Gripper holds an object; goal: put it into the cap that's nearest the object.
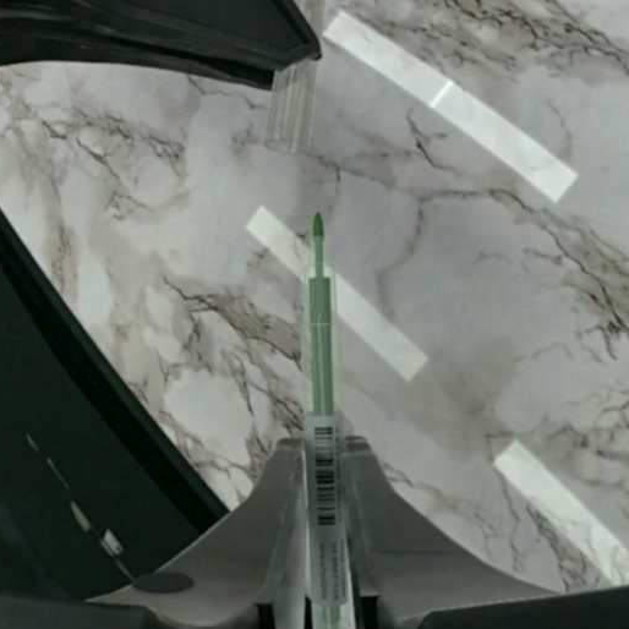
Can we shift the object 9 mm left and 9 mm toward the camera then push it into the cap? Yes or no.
No. Tilt the object's back end 8° left and 3° toward the camera, pivoting on its leading end. Then make that move, and slide it straight in.
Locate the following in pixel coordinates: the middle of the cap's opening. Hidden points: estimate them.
(285, 146)
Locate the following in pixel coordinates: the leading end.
(317, 211)
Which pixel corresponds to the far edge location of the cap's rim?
(285, 152)
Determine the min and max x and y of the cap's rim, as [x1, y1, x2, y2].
[267, 140, 304, 152]
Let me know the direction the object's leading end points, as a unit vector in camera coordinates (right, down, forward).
[-0.03, -1.00, -0.06]
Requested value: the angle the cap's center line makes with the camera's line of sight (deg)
71°
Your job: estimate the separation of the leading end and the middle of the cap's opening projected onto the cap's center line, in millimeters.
12 mm
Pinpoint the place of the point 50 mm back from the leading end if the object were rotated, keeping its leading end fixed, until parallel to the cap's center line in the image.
(295, 420)
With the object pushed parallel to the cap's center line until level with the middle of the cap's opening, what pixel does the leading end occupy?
(323, 162)
